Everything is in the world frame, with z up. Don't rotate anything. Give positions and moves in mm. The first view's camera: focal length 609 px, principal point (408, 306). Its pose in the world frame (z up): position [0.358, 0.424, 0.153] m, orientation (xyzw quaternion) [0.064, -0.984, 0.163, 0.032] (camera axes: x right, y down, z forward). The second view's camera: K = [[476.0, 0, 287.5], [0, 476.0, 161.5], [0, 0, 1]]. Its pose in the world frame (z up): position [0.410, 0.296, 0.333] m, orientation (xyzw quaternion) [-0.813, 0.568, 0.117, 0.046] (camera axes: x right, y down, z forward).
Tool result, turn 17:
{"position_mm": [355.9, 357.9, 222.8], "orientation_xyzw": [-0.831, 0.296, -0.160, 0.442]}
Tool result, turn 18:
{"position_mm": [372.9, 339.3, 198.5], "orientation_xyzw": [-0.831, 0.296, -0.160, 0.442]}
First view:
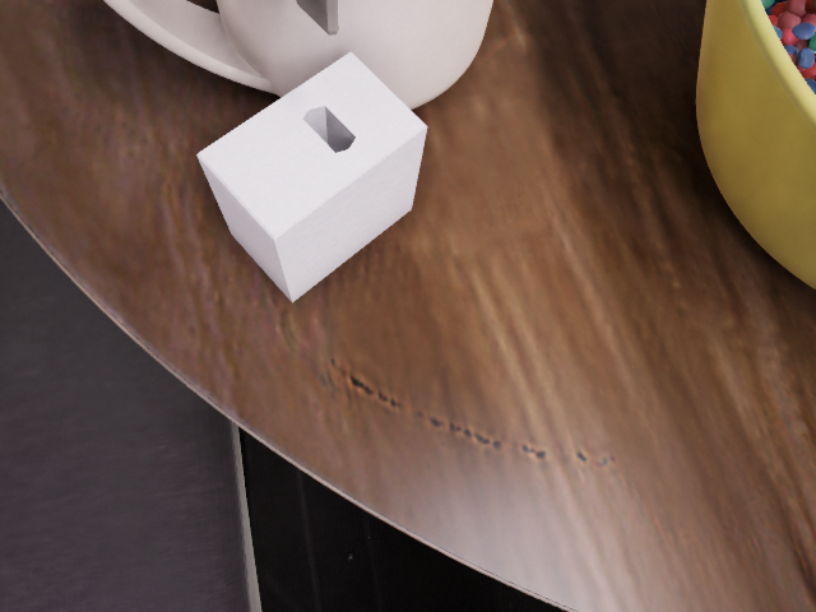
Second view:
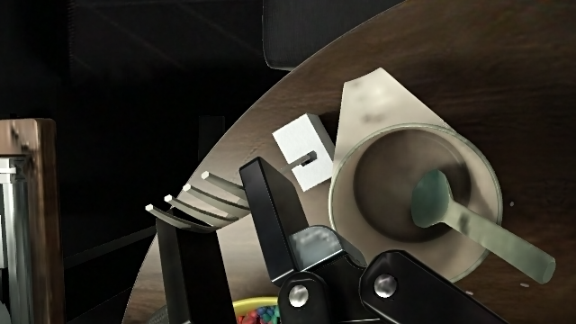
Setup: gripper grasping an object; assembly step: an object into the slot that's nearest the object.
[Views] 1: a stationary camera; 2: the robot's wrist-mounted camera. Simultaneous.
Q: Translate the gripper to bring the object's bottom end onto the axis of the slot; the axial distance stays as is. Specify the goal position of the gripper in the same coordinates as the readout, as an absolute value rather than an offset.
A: [371.5, 341.7, 198.5]
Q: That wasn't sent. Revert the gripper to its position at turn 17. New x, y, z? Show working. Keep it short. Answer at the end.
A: Now at [372.9, 339.3, 198.5]
Move by [-17.0, 18.6, 24.3]
x: 372.9 - 17.0 = 355.9
y: 339.3 + 18.6 = 357.9
z: 198.5 + 24.3 = 222.8
So: [355.9, 357.9, 222.8]
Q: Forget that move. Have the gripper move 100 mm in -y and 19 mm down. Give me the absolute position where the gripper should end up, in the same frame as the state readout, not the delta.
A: [372.9, 239.3, 179.5]
